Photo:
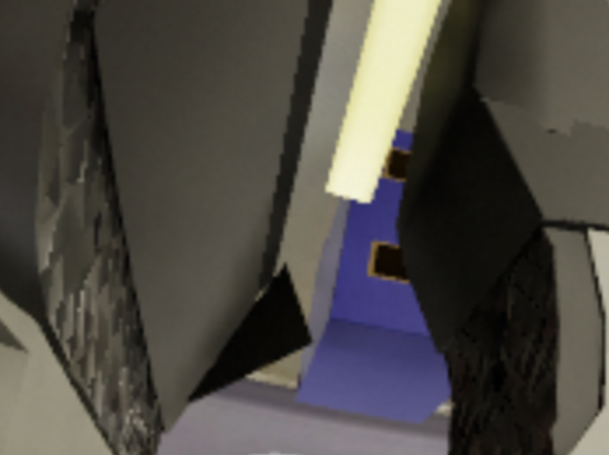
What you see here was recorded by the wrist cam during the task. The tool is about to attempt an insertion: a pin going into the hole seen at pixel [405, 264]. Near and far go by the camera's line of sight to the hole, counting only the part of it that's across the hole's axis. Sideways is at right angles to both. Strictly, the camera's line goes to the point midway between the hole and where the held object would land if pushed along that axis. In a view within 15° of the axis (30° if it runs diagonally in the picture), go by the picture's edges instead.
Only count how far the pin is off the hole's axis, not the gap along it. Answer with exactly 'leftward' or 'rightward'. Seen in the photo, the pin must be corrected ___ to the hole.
rightward
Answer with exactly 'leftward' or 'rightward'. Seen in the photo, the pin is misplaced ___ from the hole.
leftward
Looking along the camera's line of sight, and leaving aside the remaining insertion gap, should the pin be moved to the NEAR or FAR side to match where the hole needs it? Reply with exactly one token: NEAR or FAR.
NEAR
